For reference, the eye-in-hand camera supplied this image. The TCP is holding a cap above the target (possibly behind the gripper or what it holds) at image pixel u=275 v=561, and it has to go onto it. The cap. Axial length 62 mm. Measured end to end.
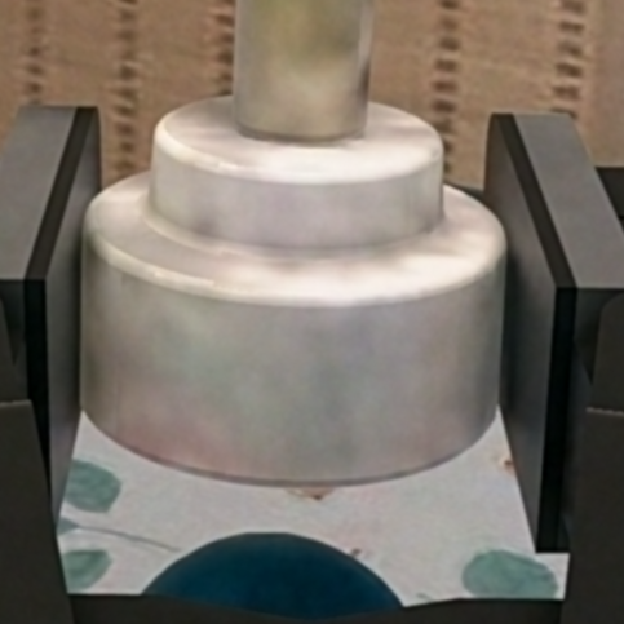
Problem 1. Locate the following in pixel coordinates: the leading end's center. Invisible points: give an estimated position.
[286, 396]
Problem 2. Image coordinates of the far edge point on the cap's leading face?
[290, 317]
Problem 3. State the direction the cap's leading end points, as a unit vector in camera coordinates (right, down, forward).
[-0.05, 0.97, 0.23]
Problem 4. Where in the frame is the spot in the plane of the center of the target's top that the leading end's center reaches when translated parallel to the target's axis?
[278, 533]
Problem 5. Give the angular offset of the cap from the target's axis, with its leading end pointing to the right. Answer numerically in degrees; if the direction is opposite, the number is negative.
0
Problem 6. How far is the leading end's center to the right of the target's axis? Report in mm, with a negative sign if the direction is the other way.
+0.2
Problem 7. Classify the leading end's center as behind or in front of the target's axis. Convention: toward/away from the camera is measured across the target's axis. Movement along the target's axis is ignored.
behind
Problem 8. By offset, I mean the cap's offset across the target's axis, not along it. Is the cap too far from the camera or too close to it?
Too far from the camera, by 4.4 mm.
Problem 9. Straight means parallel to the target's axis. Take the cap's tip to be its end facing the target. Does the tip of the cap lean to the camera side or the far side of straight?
It leans to the camera side, by 4°.
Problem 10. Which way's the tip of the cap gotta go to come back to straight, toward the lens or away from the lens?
Away
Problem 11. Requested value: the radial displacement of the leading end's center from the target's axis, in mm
4.4 mm
